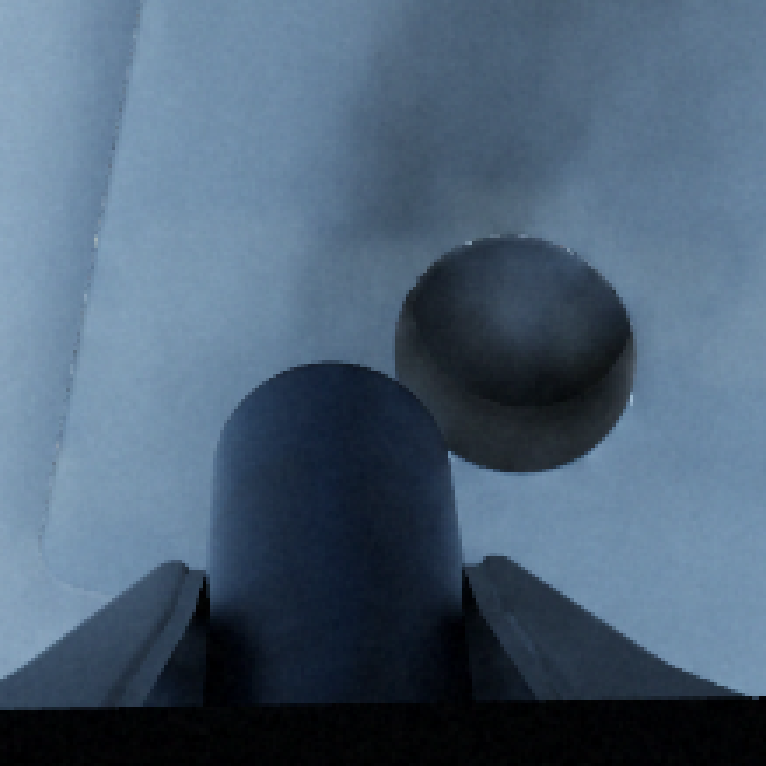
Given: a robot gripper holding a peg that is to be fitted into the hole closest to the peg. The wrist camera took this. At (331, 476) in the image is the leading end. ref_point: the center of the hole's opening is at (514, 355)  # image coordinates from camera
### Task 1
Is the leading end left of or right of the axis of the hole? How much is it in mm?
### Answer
left, 10 mm
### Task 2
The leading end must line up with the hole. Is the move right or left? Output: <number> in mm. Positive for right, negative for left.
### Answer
10
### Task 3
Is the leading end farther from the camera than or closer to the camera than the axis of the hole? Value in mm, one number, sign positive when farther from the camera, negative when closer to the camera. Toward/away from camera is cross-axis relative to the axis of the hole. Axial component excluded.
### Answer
6
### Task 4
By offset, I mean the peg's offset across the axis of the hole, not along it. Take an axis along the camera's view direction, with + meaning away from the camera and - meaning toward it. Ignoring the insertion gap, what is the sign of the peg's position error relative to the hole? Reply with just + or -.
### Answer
+
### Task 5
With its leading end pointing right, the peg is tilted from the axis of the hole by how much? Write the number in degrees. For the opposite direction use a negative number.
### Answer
-7
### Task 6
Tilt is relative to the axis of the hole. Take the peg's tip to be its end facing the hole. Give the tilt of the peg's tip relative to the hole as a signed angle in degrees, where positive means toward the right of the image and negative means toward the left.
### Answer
-7°
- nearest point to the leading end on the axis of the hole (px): (503, 434)
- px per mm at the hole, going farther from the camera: 13.7
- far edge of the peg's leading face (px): (307, 590)
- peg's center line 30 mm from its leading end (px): (337, 684)
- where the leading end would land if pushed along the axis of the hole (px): (355, 394)
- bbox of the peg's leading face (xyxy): [212, 359, 451, 593]
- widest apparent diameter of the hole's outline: 244 px
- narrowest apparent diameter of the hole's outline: 230 px
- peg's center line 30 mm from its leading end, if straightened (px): (272, 676)
